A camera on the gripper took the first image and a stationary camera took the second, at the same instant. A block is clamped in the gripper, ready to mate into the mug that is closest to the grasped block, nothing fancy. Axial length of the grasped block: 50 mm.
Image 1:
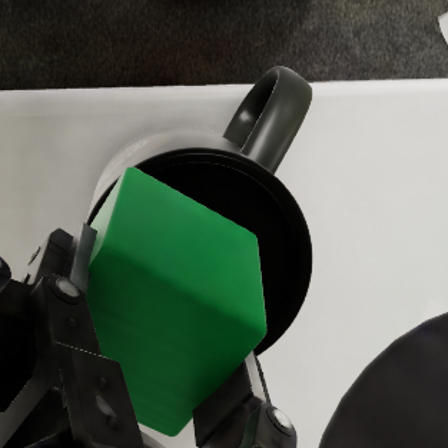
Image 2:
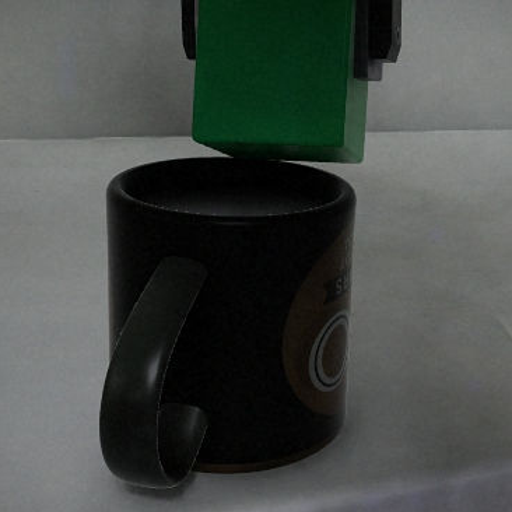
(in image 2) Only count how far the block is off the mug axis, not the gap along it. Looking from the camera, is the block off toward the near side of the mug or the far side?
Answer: Near side

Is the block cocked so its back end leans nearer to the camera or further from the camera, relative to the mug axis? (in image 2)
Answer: Further

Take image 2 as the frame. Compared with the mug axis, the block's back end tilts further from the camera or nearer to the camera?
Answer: Further

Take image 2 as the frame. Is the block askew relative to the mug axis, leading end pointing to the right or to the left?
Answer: Left

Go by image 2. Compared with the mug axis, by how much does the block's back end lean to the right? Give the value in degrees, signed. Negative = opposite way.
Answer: +2

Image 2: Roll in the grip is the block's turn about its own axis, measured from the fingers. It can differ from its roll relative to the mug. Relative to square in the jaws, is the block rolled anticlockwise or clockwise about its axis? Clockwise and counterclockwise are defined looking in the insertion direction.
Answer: Anticlockwise
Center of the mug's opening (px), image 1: (197, 267)
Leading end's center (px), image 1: (157, 252)
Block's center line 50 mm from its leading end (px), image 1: (141, 355)
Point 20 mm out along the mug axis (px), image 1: (203, 285)
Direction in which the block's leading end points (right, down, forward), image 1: [0.05, -0.47, 0.88]
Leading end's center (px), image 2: (282, 153)
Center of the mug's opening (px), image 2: (233, 183)
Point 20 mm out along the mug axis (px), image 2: (234, 126)
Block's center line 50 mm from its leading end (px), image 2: (291, 6)
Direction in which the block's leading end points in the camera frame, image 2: [-0.06, 1.00, 0.04]
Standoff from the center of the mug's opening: 12.3 mm
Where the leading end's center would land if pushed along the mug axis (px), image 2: (281, 188)
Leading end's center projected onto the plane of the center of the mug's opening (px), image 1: (156, 243)
